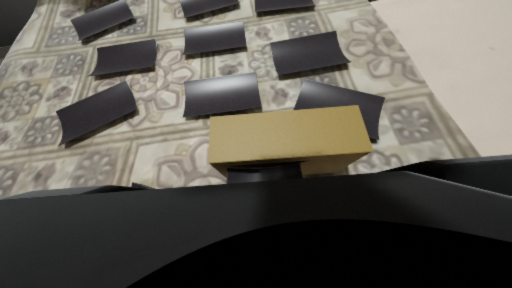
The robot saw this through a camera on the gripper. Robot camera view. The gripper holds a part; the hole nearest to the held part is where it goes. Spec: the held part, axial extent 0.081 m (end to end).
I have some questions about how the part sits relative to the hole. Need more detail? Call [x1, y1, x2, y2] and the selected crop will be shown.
[170, 100, 320, 250]
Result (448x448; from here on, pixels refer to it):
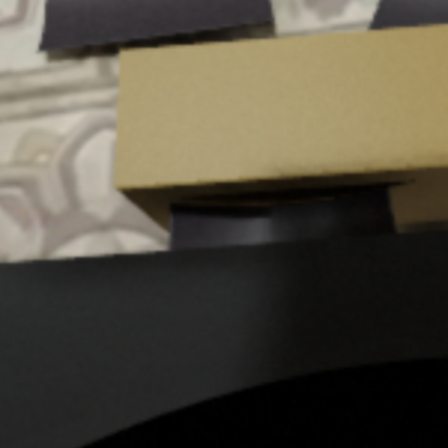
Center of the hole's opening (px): (294, 194)
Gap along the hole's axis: 1.0 mm

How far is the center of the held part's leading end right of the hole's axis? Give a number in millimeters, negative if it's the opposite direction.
-3.7

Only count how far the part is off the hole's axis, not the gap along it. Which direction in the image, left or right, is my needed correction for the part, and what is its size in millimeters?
Right, 3.7 mm
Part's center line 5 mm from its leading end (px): (280, 221)

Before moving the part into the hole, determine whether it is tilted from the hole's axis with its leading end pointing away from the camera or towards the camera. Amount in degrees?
Away, 8.2 degrees

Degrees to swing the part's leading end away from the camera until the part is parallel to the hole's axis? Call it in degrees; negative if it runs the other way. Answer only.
-8.2
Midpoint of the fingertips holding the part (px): (286, 311)
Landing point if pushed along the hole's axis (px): (278, 196)
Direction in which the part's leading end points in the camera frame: [-0.05, -0.86, 0.50]
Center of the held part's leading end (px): (278, 200)
